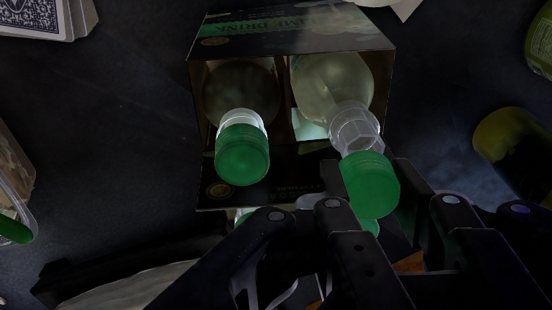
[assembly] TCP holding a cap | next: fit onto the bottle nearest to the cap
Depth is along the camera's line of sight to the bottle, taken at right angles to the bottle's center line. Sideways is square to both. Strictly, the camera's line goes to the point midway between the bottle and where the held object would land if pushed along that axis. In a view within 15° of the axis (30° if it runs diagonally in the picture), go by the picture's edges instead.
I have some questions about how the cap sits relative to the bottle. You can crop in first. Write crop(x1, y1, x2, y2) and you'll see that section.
crop(270, 110, 400, 240)
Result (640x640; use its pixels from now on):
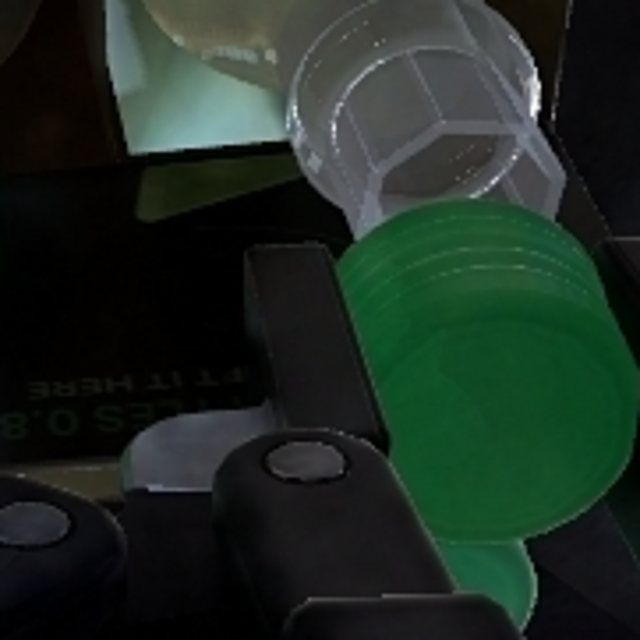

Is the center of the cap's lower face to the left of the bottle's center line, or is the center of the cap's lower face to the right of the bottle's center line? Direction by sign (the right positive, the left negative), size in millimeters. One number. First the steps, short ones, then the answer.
Leading end at (453, 314), bottle at (460, 207)
Gap along the axis ≈ 12.6 mm
Pushed straight on, it lands at (418, 235)
Its miss has a component of 49.7 px to the left
Scale that way ≈ 10.84 px/mm
Offset = 49.7 / 10.84 = 4.6 mm
Answer: -4.6

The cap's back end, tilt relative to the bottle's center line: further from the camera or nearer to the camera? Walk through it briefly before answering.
If it were straight, the cap would be seen about 40° from end-on
It's seen about 33° from end-on
Its back end leans 40 - 33 = 7° nearer to the camera, so its leading end points further from the camera
Answer: Nearer

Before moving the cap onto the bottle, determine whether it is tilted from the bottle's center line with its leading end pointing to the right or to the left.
Right

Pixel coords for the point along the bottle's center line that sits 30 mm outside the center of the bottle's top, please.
(560, 412)

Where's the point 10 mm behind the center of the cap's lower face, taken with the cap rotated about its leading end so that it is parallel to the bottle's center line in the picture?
(485, 385)

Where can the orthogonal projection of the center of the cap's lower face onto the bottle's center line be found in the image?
(498, 286)
